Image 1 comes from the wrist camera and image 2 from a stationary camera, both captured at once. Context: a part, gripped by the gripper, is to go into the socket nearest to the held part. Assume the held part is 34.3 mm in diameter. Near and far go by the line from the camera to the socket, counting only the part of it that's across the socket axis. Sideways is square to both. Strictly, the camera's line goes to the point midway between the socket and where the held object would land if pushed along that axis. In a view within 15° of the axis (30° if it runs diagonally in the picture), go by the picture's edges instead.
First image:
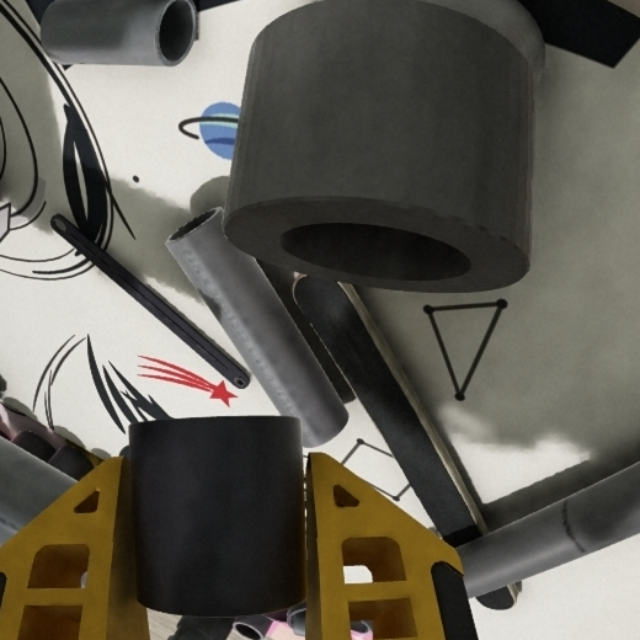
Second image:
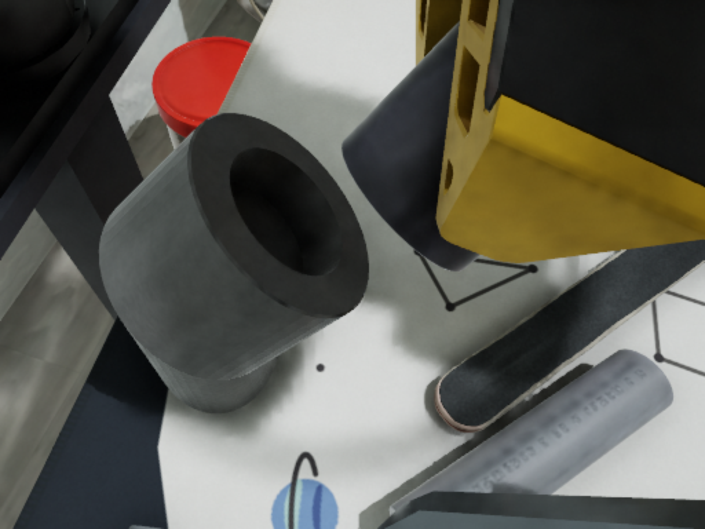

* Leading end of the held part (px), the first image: [214, 421]
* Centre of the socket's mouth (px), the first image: [374, 255]
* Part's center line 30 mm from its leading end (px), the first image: [220, 571]
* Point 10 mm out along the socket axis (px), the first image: [368, 304]
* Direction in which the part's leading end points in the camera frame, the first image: [-0.04, -1.00, 0.01]
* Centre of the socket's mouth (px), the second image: [290, 210]
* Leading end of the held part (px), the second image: [404, 204]
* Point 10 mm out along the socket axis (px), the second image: [316, 189]
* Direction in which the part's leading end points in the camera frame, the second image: [-0.69, 0.62, 0.39]
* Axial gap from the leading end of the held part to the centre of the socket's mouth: 37.0 mm
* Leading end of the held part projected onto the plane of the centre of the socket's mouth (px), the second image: [280, 289]
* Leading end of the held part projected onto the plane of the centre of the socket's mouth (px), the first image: [241, 240]
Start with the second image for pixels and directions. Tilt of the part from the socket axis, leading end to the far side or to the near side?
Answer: Near side
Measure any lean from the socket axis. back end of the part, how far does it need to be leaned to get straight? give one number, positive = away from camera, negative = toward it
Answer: -9°
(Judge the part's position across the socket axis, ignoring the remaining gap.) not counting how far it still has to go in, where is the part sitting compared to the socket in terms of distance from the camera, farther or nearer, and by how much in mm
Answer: nearer, 22.9 mm
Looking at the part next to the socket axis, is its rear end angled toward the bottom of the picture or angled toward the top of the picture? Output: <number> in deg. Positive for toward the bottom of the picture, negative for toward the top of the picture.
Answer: -7
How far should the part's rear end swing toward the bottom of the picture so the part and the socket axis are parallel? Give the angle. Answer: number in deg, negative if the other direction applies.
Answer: +7
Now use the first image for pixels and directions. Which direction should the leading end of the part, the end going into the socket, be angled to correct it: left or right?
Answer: right
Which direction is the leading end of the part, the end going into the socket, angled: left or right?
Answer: left
